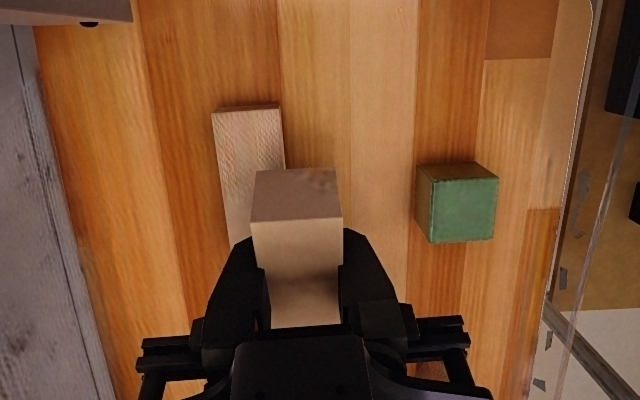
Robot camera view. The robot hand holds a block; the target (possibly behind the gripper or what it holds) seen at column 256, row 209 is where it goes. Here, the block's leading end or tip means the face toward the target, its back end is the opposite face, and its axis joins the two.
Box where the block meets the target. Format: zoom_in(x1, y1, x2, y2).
zoom_in(100, 30, 410, 340)
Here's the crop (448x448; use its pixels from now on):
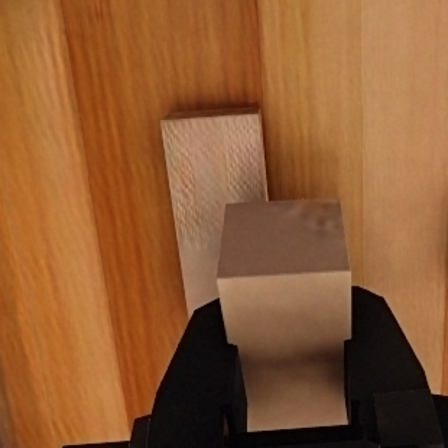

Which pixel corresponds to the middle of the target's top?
[225, 258]

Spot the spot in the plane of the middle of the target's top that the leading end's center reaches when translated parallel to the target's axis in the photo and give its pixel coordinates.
[290, 257]

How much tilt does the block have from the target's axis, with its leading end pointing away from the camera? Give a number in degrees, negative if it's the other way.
-17

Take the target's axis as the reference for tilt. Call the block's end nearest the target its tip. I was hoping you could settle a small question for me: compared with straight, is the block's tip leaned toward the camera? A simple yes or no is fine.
Yes

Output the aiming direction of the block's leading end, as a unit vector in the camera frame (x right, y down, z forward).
[-0.05, -0.62, 0.78]

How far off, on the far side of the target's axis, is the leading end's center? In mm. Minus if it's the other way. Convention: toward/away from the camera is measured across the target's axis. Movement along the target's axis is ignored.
-3.9

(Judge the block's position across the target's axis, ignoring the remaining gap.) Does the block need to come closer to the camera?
No.

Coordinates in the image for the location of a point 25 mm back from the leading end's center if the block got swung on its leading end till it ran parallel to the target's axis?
[289, 331]

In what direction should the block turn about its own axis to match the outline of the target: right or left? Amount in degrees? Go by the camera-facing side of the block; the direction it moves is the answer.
0°

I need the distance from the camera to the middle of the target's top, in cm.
19.9 cm

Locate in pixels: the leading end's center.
[290, 288]

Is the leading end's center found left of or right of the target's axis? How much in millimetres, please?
Right, 20.5 mm

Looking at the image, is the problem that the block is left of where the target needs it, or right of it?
It's right of it.

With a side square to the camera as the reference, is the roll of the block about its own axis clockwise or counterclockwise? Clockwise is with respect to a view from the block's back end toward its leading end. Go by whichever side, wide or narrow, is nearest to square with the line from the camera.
Counterclockwise

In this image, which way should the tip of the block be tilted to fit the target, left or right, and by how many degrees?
Right, 4 degrees

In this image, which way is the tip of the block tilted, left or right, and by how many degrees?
Left, 4 degrees

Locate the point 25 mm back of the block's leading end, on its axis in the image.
[291, 355]
